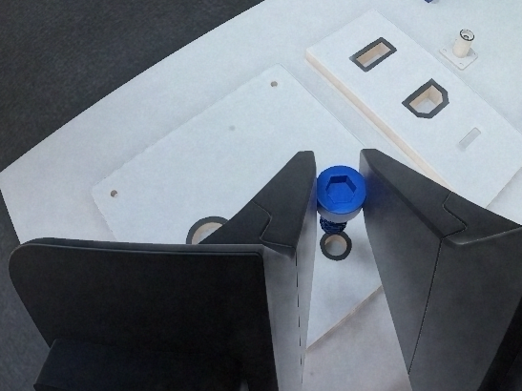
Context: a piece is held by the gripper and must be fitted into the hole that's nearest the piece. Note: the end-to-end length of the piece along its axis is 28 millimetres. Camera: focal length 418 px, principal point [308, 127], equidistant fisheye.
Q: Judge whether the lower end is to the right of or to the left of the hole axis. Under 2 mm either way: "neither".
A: left
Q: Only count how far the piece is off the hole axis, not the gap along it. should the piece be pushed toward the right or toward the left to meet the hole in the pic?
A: toward the right
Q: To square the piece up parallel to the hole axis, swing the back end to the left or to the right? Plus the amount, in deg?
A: 0.6° right
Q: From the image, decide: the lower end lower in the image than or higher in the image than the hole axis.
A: lower
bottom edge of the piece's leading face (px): [333, 235]
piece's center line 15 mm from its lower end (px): [336, 206]
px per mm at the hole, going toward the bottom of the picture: 2.4
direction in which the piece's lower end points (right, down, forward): [0.00, 0.49, 0.87]
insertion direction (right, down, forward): [-0.01, 0.50, 0.87]
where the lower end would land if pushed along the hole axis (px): [326, 251]
